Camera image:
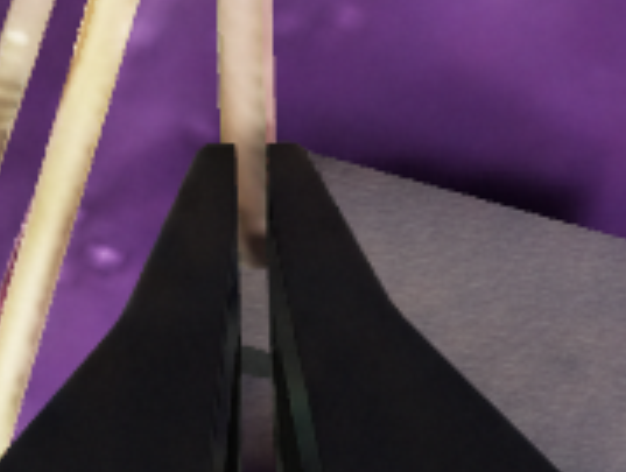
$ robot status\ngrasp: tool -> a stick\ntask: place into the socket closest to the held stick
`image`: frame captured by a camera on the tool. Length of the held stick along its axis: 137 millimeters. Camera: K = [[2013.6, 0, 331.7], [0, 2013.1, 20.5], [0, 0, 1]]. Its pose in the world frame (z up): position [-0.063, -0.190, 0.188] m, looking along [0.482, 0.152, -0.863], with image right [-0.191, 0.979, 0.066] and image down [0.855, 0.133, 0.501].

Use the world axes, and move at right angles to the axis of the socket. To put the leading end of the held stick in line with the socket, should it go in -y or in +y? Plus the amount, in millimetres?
+y, 2 mm
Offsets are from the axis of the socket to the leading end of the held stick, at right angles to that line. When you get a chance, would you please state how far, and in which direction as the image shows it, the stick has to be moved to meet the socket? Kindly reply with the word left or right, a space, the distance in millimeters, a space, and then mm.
right 2 mm
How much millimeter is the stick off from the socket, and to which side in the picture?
2 mm to the left
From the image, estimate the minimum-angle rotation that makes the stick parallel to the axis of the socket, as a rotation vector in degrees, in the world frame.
[0, -5, -11]
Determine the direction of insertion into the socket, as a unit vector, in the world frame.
[1.00, 0.00, 0.00]
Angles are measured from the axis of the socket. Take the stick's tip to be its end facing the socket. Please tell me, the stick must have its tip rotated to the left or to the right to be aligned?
To the left.
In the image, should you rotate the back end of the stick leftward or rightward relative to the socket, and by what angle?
Rightward, 10°
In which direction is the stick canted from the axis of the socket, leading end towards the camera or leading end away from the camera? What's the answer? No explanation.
Away
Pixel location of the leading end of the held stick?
[250, 258]
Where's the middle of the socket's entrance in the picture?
[251, 361]
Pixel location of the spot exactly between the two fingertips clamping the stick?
[251, 195]
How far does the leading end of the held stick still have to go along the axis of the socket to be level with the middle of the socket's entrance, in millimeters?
12 mm
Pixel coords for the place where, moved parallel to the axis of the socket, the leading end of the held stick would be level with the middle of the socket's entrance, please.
[229, 356]
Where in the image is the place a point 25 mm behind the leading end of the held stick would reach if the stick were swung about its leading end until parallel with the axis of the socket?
[300, 25]
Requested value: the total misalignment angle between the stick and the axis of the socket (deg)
12°
